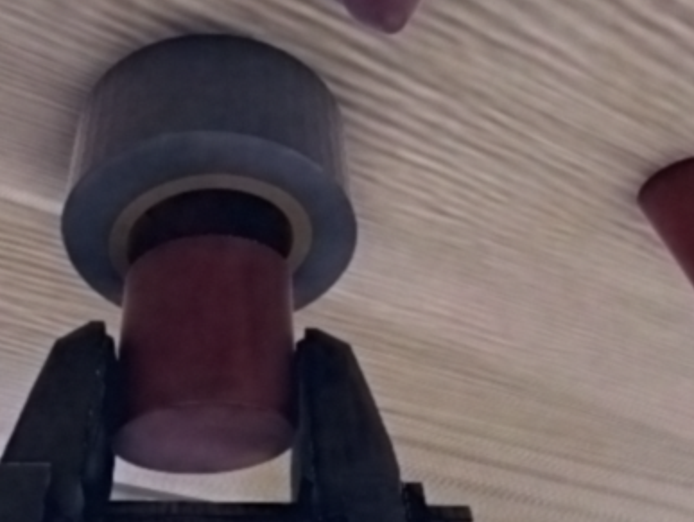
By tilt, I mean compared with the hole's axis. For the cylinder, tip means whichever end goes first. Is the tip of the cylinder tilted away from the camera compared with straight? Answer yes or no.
no
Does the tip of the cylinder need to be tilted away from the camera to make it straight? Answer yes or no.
yes
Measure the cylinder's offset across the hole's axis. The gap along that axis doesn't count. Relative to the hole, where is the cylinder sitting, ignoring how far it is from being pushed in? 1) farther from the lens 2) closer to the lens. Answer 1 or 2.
1
